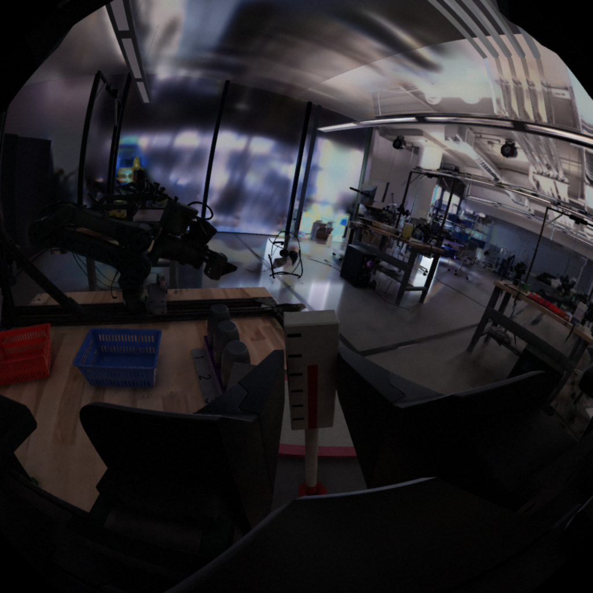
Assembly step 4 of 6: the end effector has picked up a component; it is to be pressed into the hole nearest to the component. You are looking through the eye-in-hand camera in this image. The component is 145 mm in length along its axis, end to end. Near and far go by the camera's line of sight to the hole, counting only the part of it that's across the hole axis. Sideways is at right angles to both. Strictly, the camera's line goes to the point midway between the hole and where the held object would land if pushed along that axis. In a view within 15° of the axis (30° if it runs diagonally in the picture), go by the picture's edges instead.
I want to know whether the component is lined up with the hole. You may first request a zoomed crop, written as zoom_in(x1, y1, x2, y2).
zoom_in(270, 430, 370, 530)
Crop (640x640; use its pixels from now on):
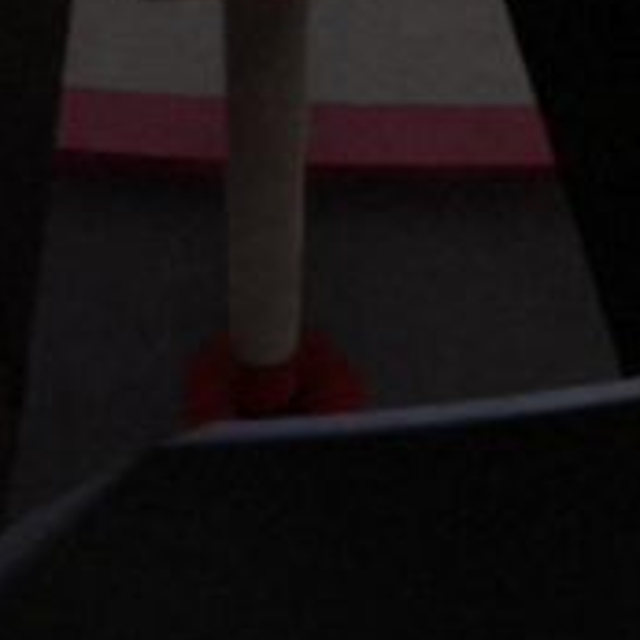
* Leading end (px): [263, 399]
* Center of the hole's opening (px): [273, 396]
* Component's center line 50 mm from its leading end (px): [265, 187]
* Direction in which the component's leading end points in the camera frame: [0.04, 0.92, 0.38]
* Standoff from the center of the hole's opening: 7 mm
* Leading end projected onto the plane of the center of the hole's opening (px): [250, 419]
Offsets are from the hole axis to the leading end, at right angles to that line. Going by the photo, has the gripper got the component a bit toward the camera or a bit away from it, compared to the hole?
A bit toward the camera, 4 mm.
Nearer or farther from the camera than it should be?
nearer
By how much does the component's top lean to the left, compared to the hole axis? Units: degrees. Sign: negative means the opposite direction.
11.7
